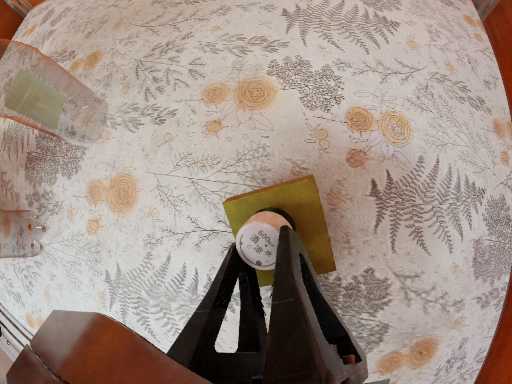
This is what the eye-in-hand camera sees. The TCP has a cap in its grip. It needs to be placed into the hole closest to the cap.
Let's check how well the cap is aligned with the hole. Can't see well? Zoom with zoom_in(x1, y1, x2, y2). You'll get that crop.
zoom_in(220, 170, 320, 270)
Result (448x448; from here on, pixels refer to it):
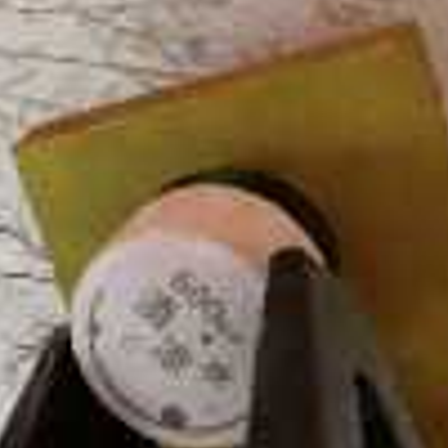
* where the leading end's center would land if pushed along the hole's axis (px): [230, 255]
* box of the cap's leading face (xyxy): [113, 185, 333, 395]
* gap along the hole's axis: 13.9 mm
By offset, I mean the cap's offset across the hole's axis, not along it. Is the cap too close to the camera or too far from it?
Too close
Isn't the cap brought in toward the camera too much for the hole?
Yes
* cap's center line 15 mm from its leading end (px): [179, 346]
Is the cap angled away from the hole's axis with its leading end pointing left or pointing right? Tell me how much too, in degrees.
right, 12°
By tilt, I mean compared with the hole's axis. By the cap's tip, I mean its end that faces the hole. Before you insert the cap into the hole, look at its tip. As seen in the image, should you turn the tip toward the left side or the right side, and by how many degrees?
The left side, 12 degrees
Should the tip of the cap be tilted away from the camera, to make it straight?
Yes
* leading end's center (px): [220, 294]
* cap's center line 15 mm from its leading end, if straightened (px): [207, 345]
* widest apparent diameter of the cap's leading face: 230 px
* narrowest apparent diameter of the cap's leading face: 199 px
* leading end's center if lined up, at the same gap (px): [221, 312]
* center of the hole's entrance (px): [231, 271]
